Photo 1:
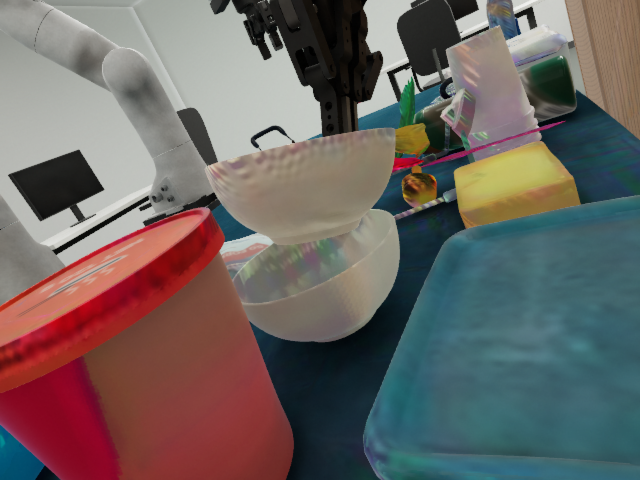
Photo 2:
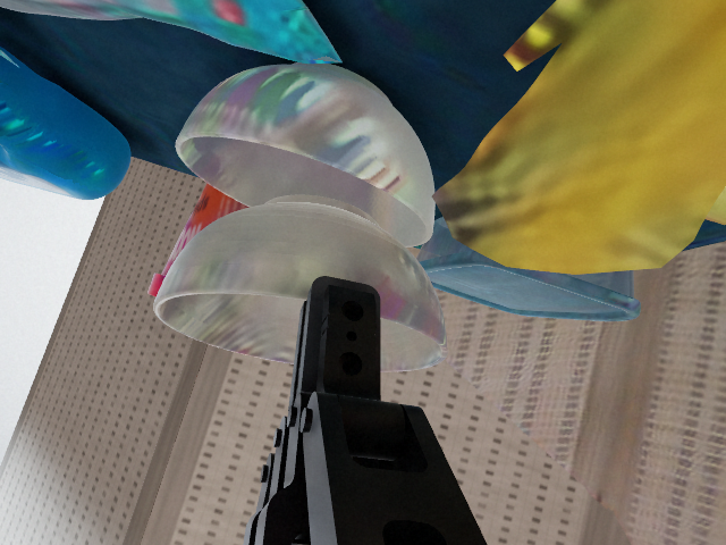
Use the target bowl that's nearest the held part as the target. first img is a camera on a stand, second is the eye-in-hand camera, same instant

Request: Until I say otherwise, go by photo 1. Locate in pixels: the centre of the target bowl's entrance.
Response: (308,251)
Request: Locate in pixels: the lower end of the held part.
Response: (316,235)
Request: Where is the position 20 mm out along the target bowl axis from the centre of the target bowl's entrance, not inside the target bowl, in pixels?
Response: (295,226)
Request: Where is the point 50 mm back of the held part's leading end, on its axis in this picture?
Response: (298,159)
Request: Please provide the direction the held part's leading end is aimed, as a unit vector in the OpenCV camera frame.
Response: [0.22, 0.96, 0.14]
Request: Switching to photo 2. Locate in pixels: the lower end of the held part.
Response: (322,225)
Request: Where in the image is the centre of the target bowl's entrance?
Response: (306,201)
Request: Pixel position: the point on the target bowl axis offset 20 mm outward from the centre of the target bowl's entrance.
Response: (294,240)
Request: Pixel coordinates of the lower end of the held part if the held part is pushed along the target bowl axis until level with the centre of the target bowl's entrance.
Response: (328,207)
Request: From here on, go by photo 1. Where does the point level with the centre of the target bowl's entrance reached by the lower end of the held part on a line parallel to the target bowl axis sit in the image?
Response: (322,247)
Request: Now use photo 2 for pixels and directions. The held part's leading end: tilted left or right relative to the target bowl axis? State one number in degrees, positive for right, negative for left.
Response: -5.4
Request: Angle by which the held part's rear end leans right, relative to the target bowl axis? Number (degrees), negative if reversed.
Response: 5.4
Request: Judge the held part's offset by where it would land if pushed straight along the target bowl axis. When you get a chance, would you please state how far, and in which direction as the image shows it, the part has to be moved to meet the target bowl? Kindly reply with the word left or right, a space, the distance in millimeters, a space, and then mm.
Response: left 10.5 mm
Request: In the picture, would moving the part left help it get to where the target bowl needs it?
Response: Yes
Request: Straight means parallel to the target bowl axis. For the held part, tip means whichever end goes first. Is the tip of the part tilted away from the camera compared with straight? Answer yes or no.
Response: yes
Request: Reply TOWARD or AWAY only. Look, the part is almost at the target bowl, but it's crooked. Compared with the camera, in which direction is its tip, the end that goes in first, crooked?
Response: AWAY
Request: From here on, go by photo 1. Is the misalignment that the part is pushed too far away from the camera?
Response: No
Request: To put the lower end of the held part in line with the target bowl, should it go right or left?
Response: left
